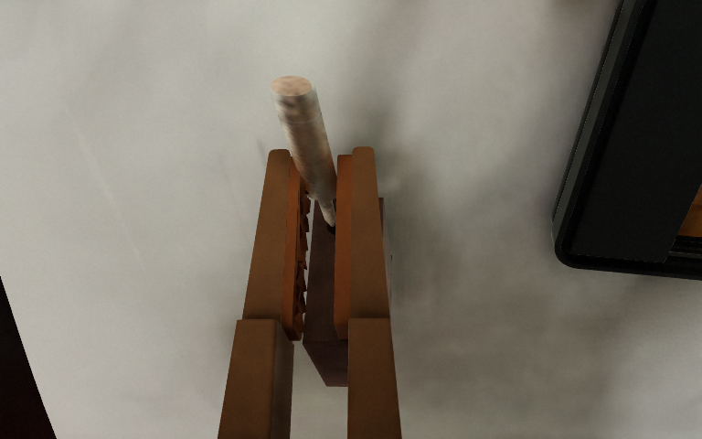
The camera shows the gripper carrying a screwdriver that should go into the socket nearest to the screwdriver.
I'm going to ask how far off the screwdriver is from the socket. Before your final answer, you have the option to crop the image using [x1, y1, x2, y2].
[220, 120, 390, 290]
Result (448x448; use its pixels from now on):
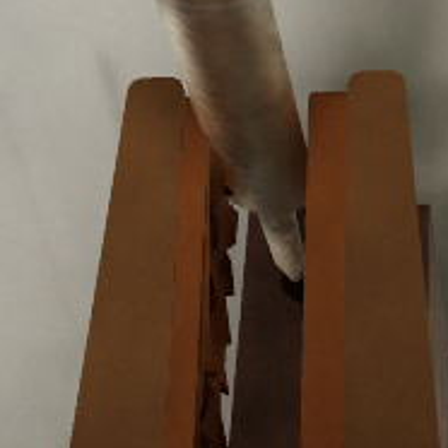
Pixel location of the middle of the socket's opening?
(318, 283)
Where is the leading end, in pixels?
(295, 277)
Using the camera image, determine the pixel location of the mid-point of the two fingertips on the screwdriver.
(274, 127)
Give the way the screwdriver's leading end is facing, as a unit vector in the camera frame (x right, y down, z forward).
[0.09, 0.39, 0.92]
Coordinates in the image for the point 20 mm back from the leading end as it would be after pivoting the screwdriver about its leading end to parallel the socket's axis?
(262, 162)
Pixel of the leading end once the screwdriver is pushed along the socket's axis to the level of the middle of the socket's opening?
(307, 319)
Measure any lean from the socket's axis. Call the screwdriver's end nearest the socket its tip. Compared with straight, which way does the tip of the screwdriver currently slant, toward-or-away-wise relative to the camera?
Away from the camera
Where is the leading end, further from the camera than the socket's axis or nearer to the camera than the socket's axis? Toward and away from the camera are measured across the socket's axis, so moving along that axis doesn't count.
nearer
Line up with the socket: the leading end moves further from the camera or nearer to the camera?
further
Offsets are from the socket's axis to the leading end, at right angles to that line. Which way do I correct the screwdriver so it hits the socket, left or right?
right
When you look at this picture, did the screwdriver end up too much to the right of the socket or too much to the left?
left
